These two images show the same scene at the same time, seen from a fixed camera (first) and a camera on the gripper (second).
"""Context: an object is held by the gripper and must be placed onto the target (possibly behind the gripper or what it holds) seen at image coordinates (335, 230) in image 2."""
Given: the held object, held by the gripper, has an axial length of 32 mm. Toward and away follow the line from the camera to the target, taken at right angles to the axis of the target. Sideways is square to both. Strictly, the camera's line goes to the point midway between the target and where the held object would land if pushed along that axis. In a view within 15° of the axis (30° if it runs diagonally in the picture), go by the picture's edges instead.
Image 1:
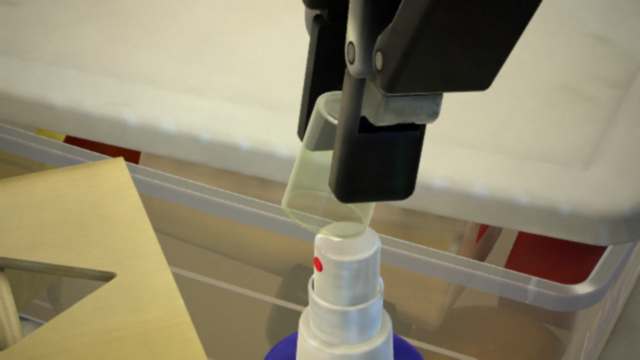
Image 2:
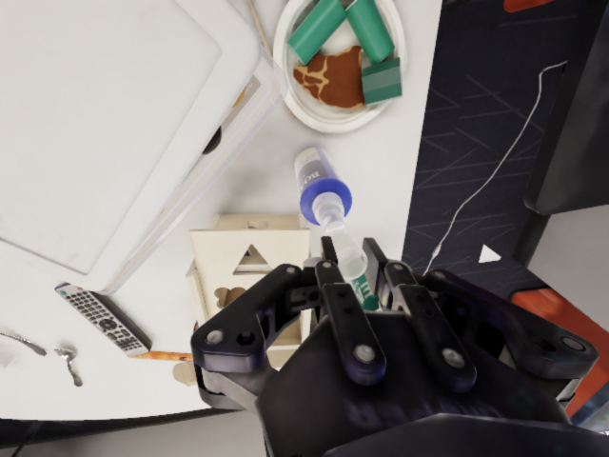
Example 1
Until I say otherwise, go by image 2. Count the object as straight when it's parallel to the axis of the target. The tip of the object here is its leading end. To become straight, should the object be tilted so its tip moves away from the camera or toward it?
It should be tilted so its tip moves toward the camera.
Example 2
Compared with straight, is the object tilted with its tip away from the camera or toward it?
It's tilted with its tip away from the camera.
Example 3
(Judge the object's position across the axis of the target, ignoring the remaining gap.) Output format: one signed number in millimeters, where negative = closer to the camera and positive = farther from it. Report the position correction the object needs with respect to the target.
-8.3
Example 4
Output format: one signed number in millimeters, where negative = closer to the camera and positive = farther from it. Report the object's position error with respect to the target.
8.3
